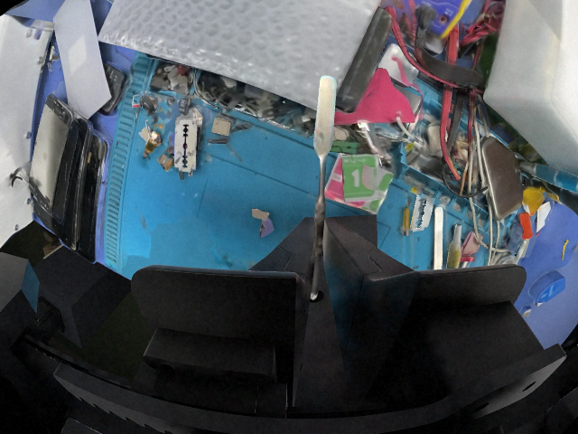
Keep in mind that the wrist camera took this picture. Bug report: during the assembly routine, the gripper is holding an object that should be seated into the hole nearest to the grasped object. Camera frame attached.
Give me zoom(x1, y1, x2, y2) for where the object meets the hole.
zoom(270, 230, 370, 330)
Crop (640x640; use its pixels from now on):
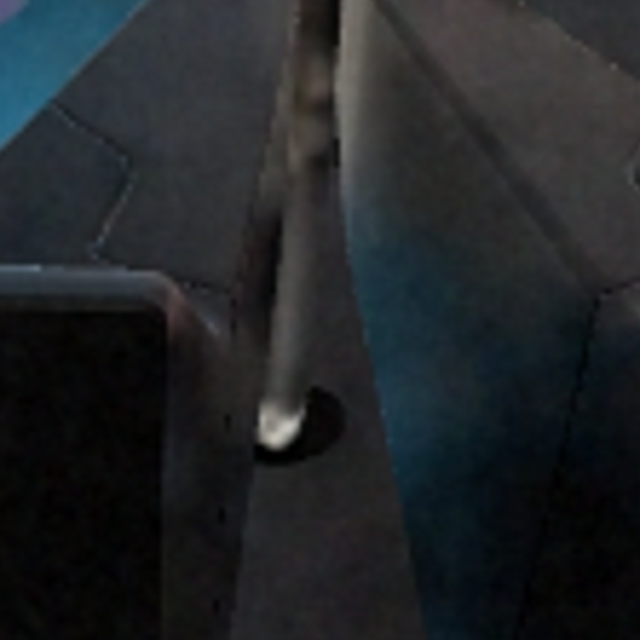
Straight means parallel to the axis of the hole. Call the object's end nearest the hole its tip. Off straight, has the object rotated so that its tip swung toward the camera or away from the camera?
Away from the camera
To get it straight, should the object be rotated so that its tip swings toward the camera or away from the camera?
Toward the camera
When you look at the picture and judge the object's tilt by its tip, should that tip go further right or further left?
The tip should go further right.
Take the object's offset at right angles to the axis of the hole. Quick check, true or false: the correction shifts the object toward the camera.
False
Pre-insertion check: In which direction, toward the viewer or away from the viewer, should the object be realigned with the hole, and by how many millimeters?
Away from the viewer, 2.1 mm
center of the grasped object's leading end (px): (274, 432)
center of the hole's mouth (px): (284, 424)
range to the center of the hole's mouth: 13.6 cm
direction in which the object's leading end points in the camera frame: [-0.01, 0.89, 0.45]
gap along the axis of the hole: 1.0 mm
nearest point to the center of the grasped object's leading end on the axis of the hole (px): (283, 414)
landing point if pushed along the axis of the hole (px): (275, 441)
